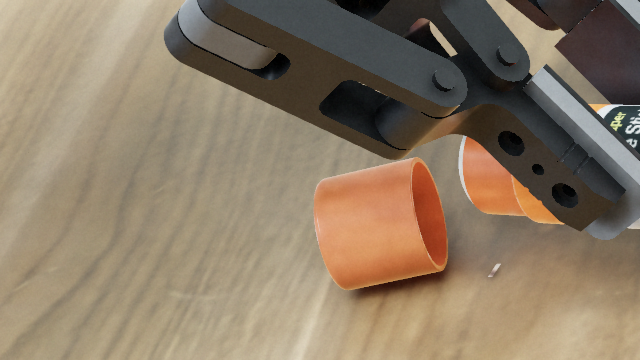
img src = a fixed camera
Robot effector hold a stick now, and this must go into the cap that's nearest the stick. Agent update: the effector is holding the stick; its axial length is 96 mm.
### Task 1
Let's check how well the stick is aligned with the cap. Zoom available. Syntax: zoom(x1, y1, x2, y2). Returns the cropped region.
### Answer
zoom(350, 0, 640, 290)
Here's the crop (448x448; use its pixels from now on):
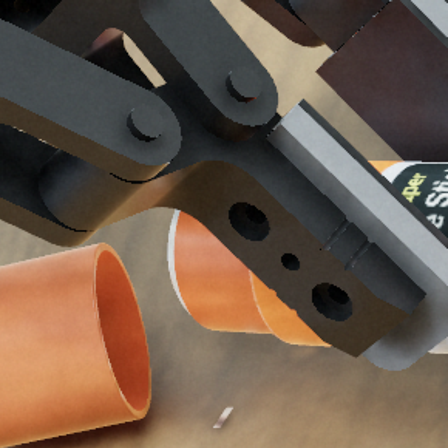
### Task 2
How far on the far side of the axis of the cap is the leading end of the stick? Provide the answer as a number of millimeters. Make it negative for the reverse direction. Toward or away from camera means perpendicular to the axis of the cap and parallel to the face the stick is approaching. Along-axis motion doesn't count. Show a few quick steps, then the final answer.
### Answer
Leading end at (207, 247), cap at (122, 330)
Gap along the axis ≈ 15.3 mm
Pushed straight in, it lands at (111, 269)
Its miss has a component of 2.6 px to the far side
Scale that way ≈ 1.63 px/mm
Offset = 2.6 / 1.63 = 1.6 mm
Answer: +1.6
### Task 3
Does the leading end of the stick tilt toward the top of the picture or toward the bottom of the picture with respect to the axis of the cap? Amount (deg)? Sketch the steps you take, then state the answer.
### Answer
Leading end at (207, 247)
10 mm back along its center line: (262, 250)
If it were straight, that would be at (270, 233)
The difference has a component of 14.7 px toward the bottom of the picture
At about 6.67 px/mm, that's 14.7 / 6.67 = 2.2 mm
Its back end leans asin(2.2 / 10) = 13° that way, so its leading end points toward the top of the picture
Answer: Up, 13 degrees
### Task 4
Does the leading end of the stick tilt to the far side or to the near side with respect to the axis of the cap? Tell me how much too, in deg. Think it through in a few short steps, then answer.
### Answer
If it were straight, the stick would be seen about 77° from end-on
It's seen about 55° from end-on
Its back end leans 77 - 55 = 22° to the near side, so its leading end points to the far side
Answer: Far side, 22 degrees
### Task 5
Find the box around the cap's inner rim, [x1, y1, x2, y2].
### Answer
[95, 250, 149, 410]
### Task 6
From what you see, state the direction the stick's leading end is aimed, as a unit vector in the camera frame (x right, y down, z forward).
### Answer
[-0.78, -0.04, 0.62]
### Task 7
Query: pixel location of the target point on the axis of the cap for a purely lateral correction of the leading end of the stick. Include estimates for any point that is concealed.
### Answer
(218, 309)
